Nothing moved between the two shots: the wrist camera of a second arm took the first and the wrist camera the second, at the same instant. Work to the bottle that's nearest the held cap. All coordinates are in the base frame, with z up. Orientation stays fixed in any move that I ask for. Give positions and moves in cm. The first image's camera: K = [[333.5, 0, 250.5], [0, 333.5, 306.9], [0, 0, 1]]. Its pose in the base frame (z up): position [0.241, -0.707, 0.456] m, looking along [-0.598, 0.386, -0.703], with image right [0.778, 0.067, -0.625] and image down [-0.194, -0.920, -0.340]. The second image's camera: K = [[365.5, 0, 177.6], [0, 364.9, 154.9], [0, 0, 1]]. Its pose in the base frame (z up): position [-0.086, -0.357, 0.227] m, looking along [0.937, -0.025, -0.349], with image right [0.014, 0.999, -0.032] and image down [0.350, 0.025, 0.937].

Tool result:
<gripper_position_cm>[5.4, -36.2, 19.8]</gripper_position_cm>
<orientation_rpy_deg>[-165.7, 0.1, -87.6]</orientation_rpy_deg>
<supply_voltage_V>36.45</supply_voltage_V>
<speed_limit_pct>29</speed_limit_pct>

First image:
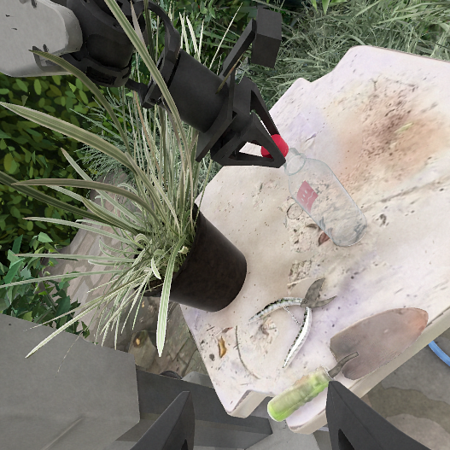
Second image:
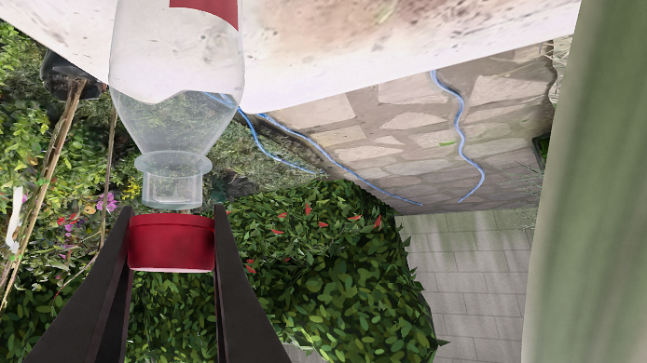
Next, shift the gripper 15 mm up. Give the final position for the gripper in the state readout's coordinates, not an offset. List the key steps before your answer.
Now at [5.4, -36.2, 19.8]
Move by [0.0, 0.0, 1.5]
x: 5.4 + 0.0 = 5.4
y: -36.2 + 0.0 = -36.2
z: 19.8 + 1.5 = 21.3
Answer: [5.4, -36.2, 21.3]
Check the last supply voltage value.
36.45 V
